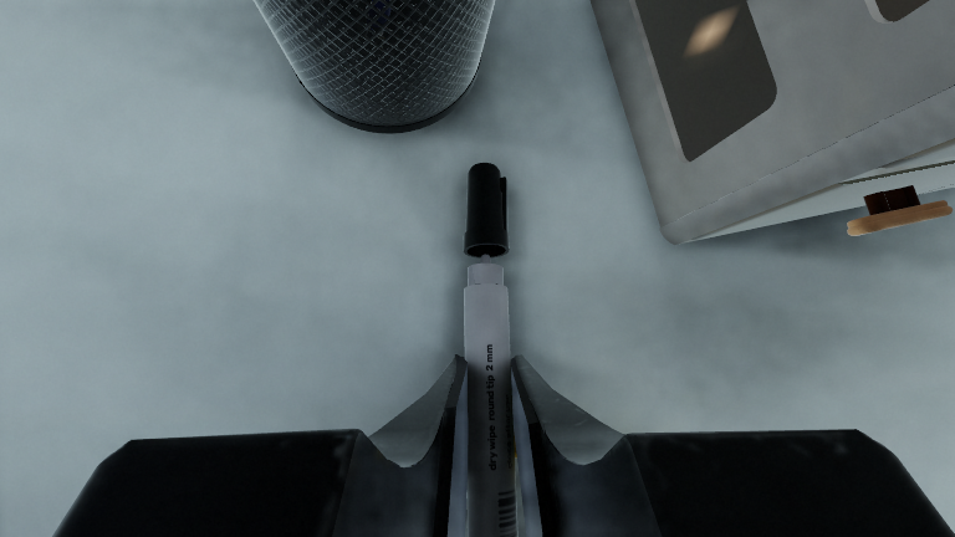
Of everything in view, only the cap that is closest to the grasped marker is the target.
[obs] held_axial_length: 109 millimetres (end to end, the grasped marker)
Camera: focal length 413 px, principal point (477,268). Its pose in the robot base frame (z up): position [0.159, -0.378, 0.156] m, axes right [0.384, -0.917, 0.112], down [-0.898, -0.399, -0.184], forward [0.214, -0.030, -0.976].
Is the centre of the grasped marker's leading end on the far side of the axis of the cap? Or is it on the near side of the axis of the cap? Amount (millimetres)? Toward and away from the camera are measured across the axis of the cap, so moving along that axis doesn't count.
1.6 mm to the far side
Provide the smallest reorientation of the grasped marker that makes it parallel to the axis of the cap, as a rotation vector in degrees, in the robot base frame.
[0, 0, 0]
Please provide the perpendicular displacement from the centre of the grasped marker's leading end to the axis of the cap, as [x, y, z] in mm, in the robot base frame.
[0.2, -0.1, 1.6]
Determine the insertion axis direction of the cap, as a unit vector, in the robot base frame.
[0.91, 0.39, -0.11]
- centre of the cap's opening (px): (486,251)
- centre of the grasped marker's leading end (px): (485,254)
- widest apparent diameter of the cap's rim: 39 px
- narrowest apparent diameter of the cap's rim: 13 px
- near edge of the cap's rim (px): (486,244)
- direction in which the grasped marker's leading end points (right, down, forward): [-0.02, -0.96, 0.29]
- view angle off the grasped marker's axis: 71°
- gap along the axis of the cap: 0.7 mm
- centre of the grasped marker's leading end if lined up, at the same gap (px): (486,252)
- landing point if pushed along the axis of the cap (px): (485,252)
